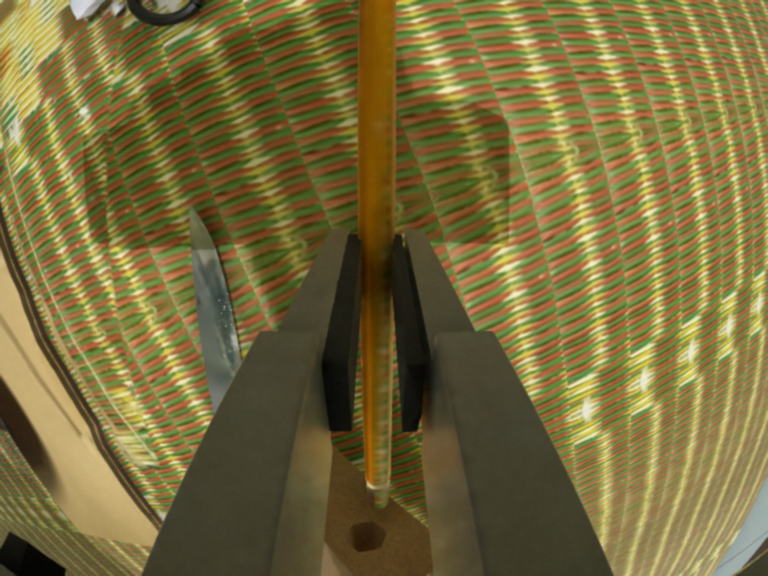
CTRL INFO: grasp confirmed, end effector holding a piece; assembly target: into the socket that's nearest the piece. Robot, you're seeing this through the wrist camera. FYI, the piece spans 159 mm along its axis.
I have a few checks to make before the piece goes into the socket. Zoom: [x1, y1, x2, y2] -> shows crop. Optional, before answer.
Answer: [320, 436, 460, 576]
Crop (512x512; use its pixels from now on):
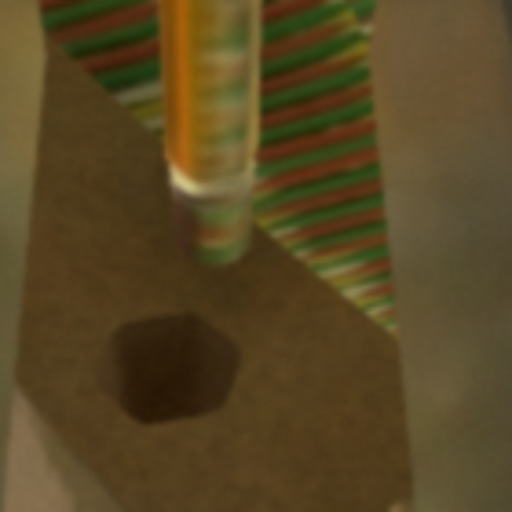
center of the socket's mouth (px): (168, 366)
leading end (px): (212, 243)
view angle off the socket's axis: 35 degrees
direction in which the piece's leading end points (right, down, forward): [0.00, 0.94, 0.34]
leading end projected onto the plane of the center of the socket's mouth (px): (213, 284)
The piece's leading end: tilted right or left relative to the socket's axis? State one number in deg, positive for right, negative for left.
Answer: 0
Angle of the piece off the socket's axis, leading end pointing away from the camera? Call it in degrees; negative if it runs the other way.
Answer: 4
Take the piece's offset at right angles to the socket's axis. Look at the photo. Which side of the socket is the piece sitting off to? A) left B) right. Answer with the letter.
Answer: B
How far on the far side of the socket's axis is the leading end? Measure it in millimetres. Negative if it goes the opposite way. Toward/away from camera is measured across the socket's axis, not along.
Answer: 9.9
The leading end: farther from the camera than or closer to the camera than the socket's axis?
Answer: farther
